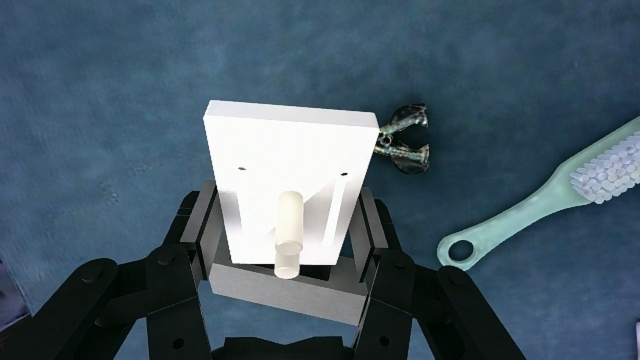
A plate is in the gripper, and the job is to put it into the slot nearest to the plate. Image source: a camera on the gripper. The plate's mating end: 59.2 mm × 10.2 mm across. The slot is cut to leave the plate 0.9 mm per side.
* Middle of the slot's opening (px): (281, 261)
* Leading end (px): (285, 256)
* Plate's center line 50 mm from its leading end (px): (289, 202)
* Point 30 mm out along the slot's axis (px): (281, 230)
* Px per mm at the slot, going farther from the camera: 1.5
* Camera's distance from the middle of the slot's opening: 18.3 cm
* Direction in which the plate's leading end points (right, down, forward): [-0.12, 0.69, 0.72]
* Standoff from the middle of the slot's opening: 5.6 mm
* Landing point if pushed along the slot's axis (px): (285, 261)
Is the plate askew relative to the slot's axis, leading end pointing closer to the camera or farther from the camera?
Farther
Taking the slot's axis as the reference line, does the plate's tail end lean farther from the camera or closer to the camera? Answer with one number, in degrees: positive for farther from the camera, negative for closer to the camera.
-5
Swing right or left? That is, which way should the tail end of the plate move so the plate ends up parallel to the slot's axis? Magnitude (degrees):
Left, 1 degree
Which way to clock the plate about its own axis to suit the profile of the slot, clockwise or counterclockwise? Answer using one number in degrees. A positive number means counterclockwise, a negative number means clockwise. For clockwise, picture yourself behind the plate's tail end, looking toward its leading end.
-13
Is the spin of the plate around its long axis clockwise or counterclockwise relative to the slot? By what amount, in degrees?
Counterclockwise, 13 degrees
